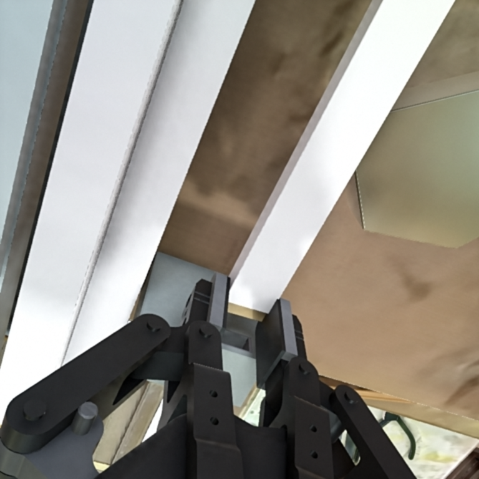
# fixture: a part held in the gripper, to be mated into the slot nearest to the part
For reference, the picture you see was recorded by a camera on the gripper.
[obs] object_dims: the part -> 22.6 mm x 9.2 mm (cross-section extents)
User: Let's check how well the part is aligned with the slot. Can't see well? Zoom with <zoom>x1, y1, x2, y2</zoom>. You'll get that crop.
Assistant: <zoom>150, 140, 380, 370</zoom>
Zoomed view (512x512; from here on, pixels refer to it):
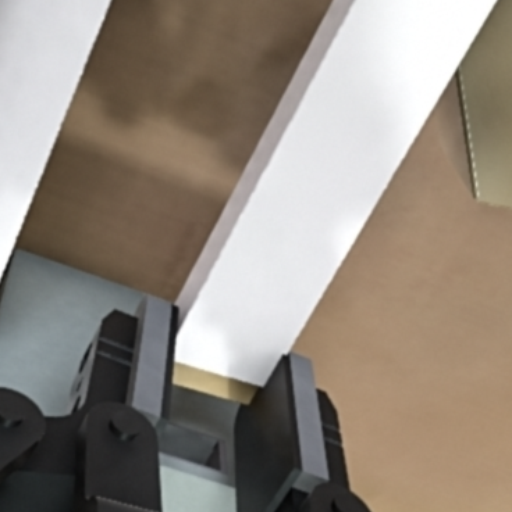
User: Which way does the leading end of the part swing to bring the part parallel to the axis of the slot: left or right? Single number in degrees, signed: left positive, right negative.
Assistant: -1
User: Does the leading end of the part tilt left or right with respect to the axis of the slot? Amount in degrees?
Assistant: left, 1°
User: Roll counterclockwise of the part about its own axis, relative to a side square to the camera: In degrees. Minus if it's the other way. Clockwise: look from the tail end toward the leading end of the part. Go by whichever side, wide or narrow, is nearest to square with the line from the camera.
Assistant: 25
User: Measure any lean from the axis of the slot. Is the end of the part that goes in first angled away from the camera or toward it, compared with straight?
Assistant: toward
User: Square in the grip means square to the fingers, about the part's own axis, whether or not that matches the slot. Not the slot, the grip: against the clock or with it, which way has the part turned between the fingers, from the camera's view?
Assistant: against
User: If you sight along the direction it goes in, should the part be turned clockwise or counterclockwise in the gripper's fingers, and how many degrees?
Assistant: Clockwise, 8 degrees
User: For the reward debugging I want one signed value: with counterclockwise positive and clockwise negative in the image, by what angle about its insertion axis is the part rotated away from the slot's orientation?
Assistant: 6°
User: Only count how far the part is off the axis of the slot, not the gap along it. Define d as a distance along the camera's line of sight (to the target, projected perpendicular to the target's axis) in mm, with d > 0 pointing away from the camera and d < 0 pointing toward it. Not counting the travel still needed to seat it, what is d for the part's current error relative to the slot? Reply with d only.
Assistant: -1.6
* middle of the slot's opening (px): (169, 439)
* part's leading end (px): (199, 385)
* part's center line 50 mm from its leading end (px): (314, 178)
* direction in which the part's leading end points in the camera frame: [-0.42, 0.82, 0.39]
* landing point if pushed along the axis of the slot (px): (168, 444)
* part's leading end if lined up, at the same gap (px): (200, 380)
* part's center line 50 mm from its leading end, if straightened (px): (309, 179)
